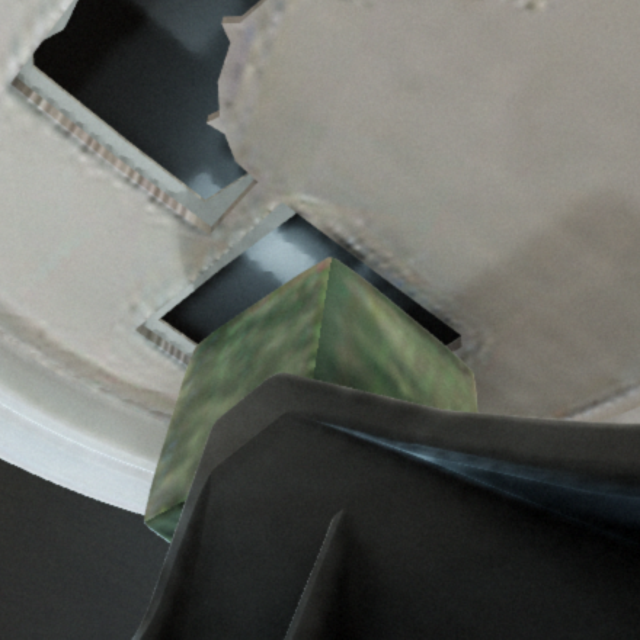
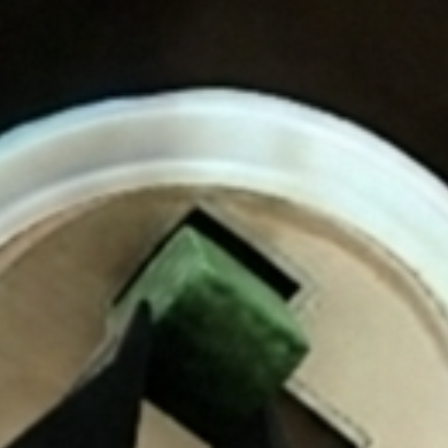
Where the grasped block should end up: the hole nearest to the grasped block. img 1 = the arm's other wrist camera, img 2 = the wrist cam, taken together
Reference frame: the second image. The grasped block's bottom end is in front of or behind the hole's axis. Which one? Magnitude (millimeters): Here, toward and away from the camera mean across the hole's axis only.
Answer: 0.3 mm behind
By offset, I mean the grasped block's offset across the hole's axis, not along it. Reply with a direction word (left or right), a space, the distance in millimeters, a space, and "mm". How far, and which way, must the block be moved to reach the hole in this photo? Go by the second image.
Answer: right 5.1 mm
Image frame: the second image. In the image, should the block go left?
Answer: No
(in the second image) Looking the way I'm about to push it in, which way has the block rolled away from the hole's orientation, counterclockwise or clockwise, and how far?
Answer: Clockwise, 2°.
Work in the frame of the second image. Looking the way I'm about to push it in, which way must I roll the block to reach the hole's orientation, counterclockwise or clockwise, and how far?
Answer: Counterclockwise, 2°.
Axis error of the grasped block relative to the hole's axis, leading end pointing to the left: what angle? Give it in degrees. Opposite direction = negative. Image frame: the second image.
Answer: +4
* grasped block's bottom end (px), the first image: [332, 355]
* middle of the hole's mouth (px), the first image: [299, 337]
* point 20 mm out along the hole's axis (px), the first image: [290, 449]
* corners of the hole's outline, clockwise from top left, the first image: [131, 333], [283, 201], [470, 341], [312, 445]
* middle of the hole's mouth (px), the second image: [214, 295]
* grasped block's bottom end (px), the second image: [194, 307]
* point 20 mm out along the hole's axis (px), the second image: [221, 332]
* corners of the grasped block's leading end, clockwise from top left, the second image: [185, 220], [283, 296], [202, 391], [103, 318]
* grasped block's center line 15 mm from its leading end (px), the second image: [203, 333]
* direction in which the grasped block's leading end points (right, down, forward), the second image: [-0.09, -0.15, 0.99]
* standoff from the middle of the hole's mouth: 4.1 mm
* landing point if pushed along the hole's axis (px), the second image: [193, 300]
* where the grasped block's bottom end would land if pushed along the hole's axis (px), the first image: [333, 335]
